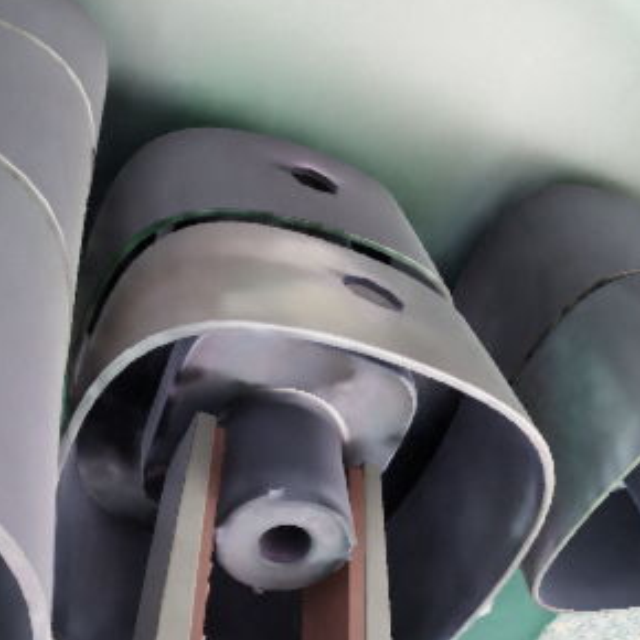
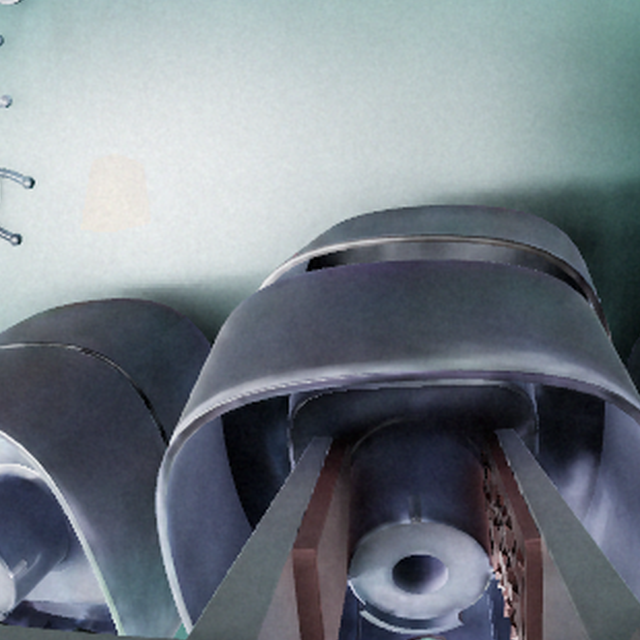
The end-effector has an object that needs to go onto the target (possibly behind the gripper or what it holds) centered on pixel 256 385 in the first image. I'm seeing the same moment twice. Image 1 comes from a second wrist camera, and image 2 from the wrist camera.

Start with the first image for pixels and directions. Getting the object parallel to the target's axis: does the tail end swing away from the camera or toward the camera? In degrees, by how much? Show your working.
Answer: If it were straight, the object would be seen about 46° from end-on
It's seen about 34° from end-on
Its tail end leans 46 - 34 = 12° toward the camera, so its leading end points away from the camera
Answer: away, 12°
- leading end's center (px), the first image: x=268, y=419
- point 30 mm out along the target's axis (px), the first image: x=276, y=491
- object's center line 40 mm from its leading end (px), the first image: x=286, y=554
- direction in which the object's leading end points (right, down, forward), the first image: [-0.11, -0.61, 0.78]
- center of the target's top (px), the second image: x=427, y=425
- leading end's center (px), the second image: x=414, y=445
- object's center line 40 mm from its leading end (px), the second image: x=420, y=584
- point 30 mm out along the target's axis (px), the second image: x=409, y=494
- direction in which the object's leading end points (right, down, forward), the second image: [-0.07, -0.39, 0.92]
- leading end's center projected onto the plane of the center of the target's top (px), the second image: x=420, y=425
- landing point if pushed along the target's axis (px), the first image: x=262, y=387

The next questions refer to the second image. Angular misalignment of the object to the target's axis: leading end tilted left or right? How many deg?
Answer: left, 10°

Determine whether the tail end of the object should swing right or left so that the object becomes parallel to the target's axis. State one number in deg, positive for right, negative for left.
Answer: -10

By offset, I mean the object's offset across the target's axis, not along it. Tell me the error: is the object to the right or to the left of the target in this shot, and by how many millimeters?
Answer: To the left, 1.4 millimeters

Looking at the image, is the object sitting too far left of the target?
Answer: Yes
